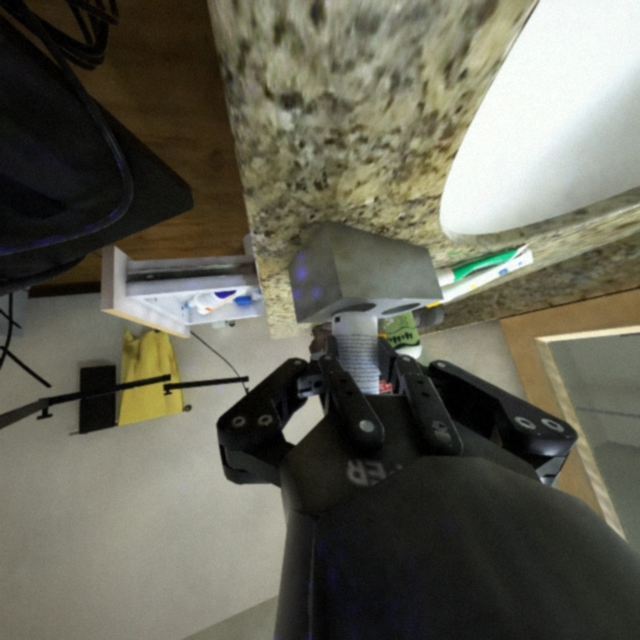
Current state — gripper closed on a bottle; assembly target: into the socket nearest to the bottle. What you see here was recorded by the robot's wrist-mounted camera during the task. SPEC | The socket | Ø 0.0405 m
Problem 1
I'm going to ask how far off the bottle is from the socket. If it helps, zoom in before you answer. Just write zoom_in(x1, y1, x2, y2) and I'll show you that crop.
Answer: zoom_in(290, 280, 400, 390)
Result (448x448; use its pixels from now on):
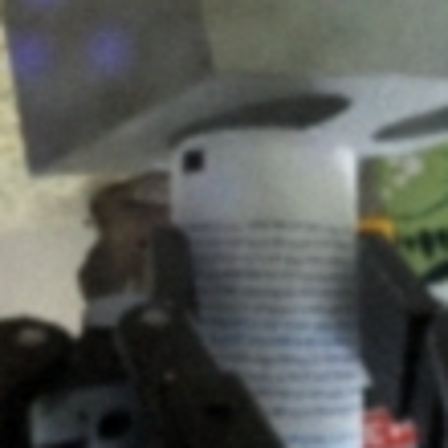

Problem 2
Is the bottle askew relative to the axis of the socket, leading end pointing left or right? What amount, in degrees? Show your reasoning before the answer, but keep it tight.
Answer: Leading end at (261, 143)
30 mm back along its center line: (262, 286)
If it were straight, that would be at (293, 284)
The difference has a component of 30.8 px left
At about 4.95 px/mm, that's 30.8 / 4.95 = 6.2 mm
Its rear end leans asin(6.2 / 30) = 12° that way, so its leading end points right
=> right, 12°

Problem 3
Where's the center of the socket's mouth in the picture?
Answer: (256, 125)

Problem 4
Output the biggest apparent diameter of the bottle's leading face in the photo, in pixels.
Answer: 171 px

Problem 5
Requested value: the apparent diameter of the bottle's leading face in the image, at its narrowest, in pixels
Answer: 33 px

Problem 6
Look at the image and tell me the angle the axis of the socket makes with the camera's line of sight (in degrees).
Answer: 78°

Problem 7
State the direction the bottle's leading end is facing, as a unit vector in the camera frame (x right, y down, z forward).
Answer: [0.02, -0.99, 0.17]

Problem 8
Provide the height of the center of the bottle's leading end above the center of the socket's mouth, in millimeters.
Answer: 4.6 mm

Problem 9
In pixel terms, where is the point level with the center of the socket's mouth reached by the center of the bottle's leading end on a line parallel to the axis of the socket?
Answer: (257, 122)
